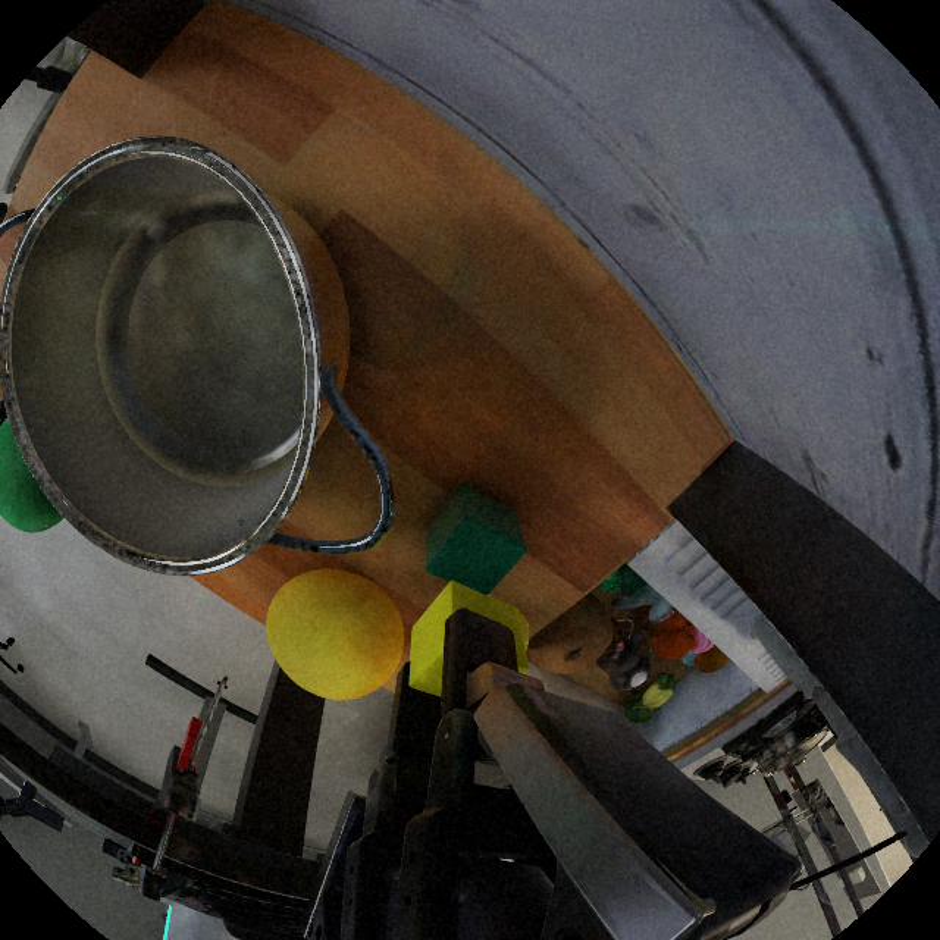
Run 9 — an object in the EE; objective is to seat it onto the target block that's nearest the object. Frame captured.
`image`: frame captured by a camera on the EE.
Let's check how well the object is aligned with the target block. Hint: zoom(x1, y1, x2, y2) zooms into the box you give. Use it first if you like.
zoom(350, 460, 540, 650)
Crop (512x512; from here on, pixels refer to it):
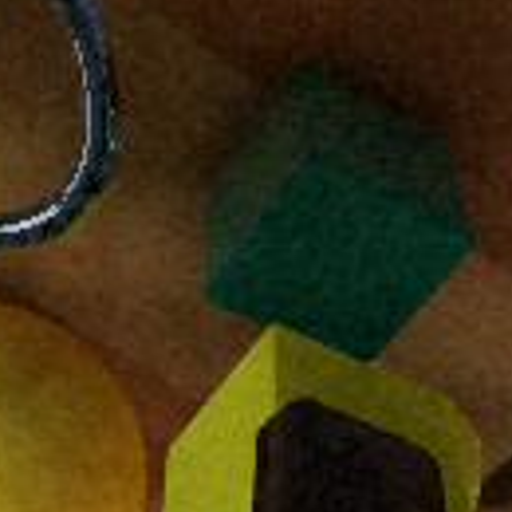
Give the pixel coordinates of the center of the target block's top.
(340, 274)
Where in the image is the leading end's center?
(308, 425)
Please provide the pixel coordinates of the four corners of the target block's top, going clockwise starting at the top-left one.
(309, 155), (483, 243), (366, 374), (198, 301)
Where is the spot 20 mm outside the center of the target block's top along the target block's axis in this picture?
(352, 370)
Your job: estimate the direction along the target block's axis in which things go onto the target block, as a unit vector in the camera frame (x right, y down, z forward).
[-0.07, -0.43, 0.90]
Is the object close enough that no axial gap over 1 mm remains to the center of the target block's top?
no
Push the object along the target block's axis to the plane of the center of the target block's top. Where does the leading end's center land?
(302, 348)
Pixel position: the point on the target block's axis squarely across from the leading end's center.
(350, 349)
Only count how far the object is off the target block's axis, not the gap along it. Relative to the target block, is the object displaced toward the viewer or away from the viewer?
Away from the viewer
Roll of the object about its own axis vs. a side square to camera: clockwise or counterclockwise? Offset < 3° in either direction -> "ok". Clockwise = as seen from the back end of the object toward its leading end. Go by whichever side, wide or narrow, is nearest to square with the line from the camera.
clockwise
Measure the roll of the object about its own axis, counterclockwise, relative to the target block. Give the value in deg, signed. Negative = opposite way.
0
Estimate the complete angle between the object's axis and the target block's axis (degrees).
2
